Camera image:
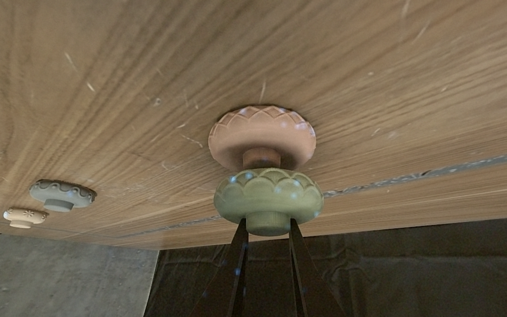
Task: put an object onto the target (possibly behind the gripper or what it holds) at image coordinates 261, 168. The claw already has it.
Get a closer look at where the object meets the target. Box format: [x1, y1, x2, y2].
[170, 120, 310, 260]
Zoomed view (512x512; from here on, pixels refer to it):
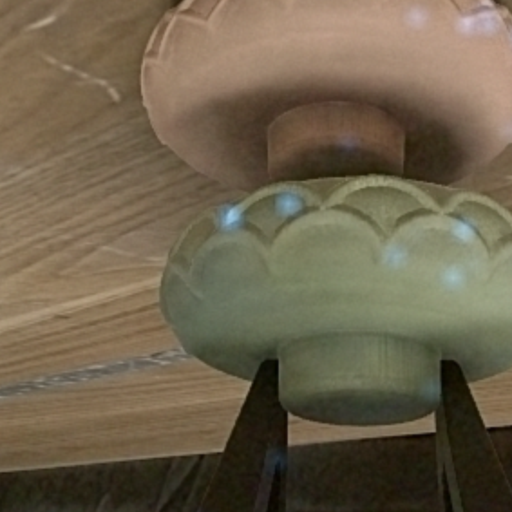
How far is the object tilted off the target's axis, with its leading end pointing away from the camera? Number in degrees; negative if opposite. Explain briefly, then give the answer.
If it were straight, the object would be seen about 69° from end-on
It's seen about 66° from end-on
Its tail end leans 69 - 66 = 3° toward the camera, so its leading end points away from the camera
=> 3
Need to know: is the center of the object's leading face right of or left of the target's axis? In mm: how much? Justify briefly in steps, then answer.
Leading end at (357, 257), target at (335, 178)
Gap along the axis ≈ 16.1 mm
Pushed straight on, it lands at (356, 176)
Its miss has a component of 20.9 px right
Scale that way ≈ 5.29 px/mm
Offset = 20.9 / 5.29 = 4.0 mm
=> right, 4.0 mm
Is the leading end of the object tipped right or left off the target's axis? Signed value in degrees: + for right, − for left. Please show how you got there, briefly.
Leading end at (357, 257)
20 mm back along its center line: (358, 369)
If it were straight, that would be at (358, 371)
The difference has a component of 0.1 px left
At about 6.1 px/mm, that's 0.1 / 6.1 = 0.0 mm
Its tail end leans asin(0.0 / 20) = 0° that way
=> 0
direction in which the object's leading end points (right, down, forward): [0.03, -0.84, 0.55]
